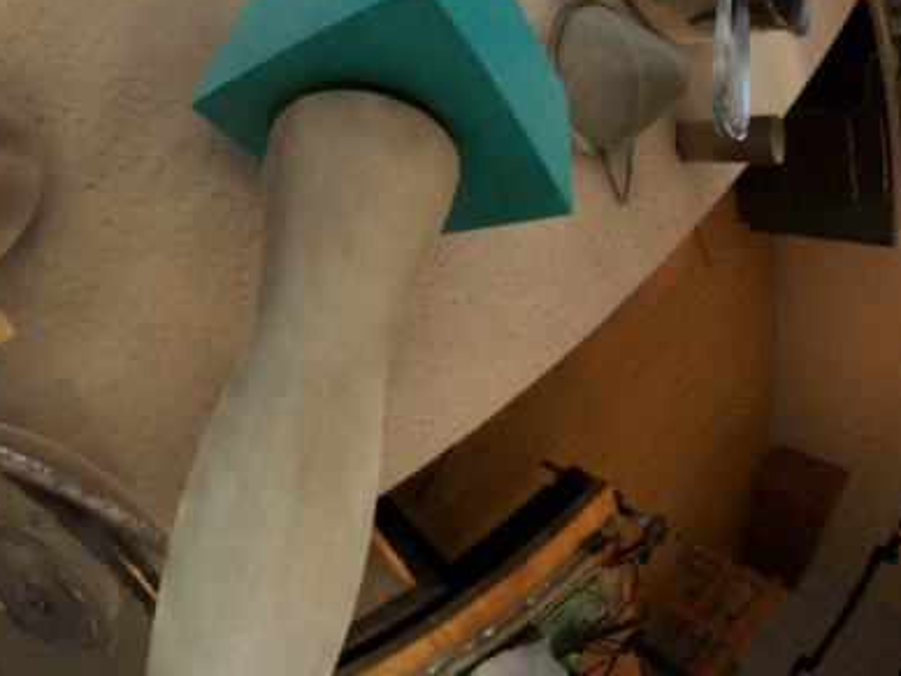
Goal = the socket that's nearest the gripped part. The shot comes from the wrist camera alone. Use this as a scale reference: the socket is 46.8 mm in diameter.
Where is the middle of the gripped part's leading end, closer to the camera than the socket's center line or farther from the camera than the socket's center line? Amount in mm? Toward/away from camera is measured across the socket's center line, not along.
Closer, 4.8 mm
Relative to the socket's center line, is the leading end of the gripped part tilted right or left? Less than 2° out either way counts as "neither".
neither
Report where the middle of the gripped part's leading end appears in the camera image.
x=366, y=148
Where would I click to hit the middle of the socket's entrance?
x=364, y=146
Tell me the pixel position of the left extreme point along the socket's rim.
x=275, y=124
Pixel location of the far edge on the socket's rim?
x=353, y=192
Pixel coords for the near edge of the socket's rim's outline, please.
x=380, y=83
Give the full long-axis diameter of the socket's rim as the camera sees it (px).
186 px
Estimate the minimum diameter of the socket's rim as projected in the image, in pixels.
111 px
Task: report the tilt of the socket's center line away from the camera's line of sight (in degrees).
54°
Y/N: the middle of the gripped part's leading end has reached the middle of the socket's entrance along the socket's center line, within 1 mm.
No
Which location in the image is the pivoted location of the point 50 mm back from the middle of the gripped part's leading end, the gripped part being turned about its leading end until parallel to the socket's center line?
x=315, y=352
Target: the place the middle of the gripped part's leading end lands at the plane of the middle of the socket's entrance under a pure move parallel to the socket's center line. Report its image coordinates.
x=369, y=135
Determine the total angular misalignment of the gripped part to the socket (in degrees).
1°
